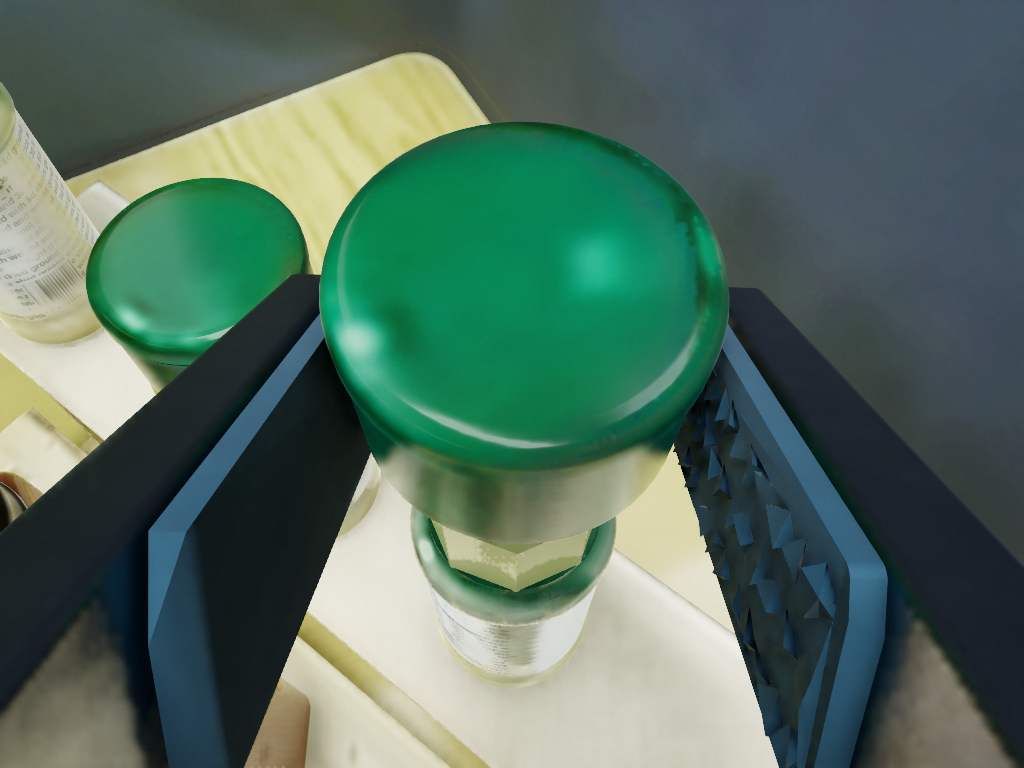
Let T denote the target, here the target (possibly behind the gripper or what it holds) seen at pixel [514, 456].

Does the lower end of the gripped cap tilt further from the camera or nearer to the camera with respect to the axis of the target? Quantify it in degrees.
further, 2°
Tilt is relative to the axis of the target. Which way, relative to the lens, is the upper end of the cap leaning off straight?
Toward the lens
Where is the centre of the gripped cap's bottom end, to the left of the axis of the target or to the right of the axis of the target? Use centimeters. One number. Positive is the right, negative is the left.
0.1
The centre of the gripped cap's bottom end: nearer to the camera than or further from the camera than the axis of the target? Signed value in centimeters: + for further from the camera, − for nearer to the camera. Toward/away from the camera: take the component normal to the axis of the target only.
-0.6
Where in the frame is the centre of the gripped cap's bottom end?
[519, 390]
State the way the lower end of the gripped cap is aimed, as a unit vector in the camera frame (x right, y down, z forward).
[-0.01, 0.45, 0.89]
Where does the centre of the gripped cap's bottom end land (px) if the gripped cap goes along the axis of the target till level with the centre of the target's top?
[517, 496]
